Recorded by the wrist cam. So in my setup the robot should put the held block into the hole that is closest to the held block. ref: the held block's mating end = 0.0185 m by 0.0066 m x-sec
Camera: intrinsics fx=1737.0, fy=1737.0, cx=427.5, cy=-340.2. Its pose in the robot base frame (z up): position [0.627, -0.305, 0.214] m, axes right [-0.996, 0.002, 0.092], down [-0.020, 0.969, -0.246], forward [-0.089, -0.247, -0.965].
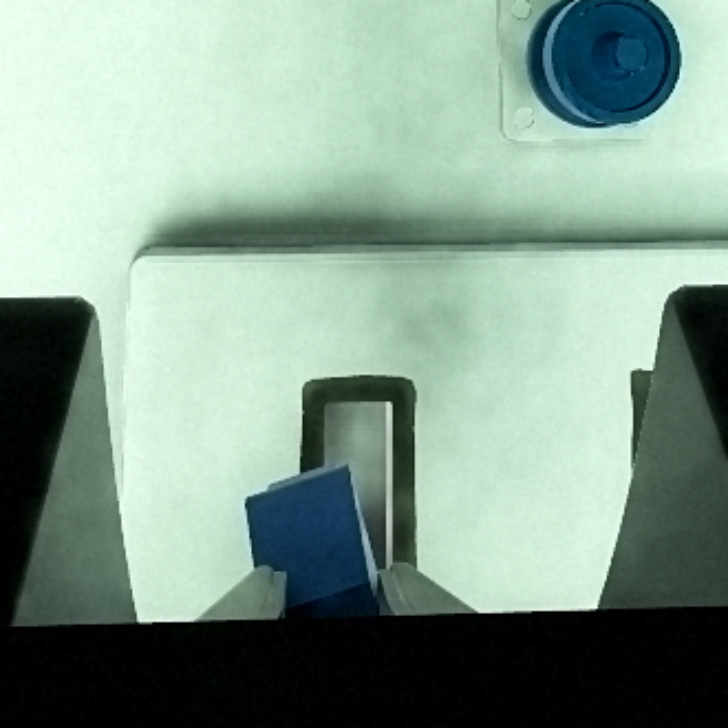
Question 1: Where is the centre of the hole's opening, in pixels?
(358, 500)
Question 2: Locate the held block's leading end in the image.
(327, 575)
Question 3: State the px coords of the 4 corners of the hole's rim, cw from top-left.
(323, 402), (393, 401), (393, 601), (321, 603)
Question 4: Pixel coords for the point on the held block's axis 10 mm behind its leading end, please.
(329, 606)
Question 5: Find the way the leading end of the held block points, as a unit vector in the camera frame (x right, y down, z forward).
[-0.07, 0.24, 0.97]
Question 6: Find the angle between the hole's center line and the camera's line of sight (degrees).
12 degrees
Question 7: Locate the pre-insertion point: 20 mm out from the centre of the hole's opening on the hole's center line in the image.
(369, 547)
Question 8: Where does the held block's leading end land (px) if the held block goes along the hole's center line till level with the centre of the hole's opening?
(320, 525)
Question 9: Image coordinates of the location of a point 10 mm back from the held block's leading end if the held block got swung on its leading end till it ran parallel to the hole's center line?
(331, 605)
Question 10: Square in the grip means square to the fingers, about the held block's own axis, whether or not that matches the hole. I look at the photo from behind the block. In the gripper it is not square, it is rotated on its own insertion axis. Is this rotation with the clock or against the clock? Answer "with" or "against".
against
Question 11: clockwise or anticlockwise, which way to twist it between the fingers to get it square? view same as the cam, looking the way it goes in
clockwise
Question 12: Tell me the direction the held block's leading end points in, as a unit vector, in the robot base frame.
[-0.02, -0.01, -1.00]
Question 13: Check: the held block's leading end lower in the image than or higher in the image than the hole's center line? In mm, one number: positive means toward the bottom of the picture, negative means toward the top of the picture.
+2.3
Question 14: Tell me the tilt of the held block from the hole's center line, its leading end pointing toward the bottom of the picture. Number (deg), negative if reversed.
0
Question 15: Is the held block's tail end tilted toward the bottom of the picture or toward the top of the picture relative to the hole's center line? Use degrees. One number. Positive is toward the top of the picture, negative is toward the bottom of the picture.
0
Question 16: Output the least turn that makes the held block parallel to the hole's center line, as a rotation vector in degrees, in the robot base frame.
[0, -1, 0]
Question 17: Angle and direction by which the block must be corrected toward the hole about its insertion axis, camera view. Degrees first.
16° clockwise
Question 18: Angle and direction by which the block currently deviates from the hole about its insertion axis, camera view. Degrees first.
16° counterclockwise
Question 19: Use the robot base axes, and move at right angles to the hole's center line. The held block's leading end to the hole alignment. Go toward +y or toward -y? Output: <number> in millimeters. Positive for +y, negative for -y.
-2.3
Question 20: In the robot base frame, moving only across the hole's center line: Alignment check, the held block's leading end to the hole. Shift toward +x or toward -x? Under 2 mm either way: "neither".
-x
